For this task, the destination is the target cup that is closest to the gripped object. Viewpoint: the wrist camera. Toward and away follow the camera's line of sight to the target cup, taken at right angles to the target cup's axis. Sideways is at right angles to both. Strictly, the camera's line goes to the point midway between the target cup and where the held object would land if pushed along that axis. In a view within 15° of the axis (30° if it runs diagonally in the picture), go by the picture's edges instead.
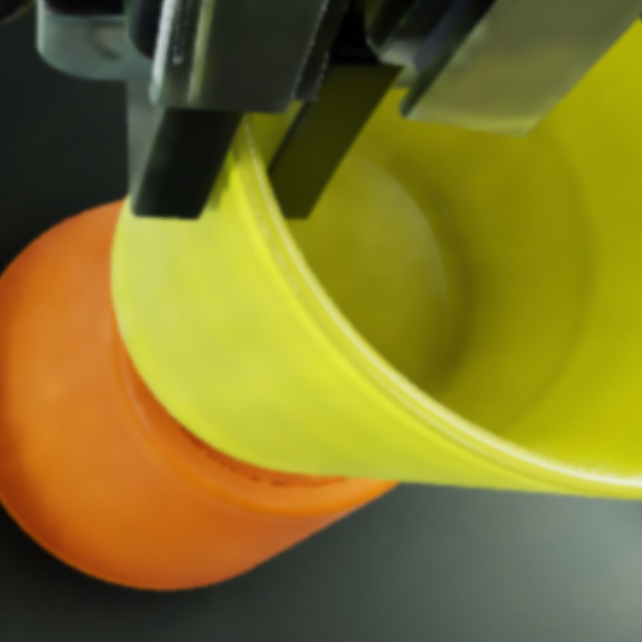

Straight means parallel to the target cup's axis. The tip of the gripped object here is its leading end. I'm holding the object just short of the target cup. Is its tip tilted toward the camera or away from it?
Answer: Toward the camera.
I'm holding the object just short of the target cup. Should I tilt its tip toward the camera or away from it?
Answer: Away from the camera.
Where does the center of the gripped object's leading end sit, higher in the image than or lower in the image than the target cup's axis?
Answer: Higher
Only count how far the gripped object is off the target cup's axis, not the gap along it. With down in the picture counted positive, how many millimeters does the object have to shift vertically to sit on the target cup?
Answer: 6.4 mm
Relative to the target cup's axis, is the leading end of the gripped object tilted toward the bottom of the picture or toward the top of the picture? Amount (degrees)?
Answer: 1° down
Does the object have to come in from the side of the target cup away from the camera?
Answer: No
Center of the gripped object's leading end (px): (291, 286)
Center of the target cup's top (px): (293, 333)
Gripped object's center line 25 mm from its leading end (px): (363, 242)
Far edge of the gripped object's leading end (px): (445, 212)
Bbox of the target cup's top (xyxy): [116, 159, 466, 514]
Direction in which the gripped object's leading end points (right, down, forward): [-0.14, 0.22, 0.96]
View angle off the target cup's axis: 20°
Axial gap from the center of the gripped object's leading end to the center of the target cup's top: 11.1 mm
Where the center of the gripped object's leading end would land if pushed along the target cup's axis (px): (268, 298)
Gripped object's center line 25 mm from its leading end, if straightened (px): (353, 253)
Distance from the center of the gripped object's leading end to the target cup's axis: 6.4 mm
